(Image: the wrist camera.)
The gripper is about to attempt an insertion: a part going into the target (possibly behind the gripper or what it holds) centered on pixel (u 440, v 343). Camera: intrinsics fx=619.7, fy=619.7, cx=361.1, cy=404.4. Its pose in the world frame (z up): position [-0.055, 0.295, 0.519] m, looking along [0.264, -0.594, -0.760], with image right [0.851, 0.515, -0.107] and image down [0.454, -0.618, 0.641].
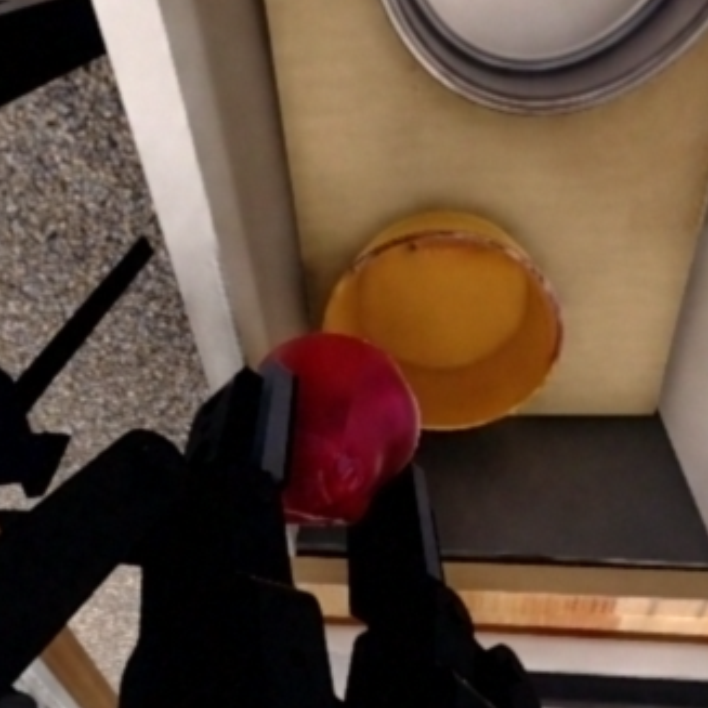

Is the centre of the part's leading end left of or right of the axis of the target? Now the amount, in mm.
Left, 31.0 mm
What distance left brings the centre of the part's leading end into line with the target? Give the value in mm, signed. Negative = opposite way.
-31.0
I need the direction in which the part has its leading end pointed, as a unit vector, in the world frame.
[0.05, -0.08, -1.00]
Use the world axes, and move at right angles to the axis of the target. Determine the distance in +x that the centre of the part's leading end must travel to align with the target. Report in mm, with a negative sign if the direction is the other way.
+33.5
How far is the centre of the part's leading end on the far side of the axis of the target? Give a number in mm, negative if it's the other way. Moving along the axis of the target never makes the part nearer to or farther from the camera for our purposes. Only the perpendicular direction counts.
-13.2
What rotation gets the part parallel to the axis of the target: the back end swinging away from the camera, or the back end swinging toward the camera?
Away
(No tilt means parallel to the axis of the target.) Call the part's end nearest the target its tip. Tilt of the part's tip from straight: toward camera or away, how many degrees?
Away, 5°
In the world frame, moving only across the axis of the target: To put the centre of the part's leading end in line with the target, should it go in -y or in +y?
+y
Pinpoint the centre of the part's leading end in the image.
(332, 399)
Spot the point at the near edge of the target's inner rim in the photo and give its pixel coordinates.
(459, 237)
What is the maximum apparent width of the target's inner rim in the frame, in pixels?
229 px
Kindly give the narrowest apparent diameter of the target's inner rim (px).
189 px
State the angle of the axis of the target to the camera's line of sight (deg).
34°
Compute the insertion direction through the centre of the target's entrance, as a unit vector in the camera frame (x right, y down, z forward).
[0.11, -0.64, 0.76]
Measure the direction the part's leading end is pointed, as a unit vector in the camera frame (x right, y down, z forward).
[0.11, -0.57, 0.82]
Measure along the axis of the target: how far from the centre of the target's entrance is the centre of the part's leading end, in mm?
52.3 mm
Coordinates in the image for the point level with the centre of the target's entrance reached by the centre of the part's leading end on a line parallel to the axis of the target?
(354, 300)
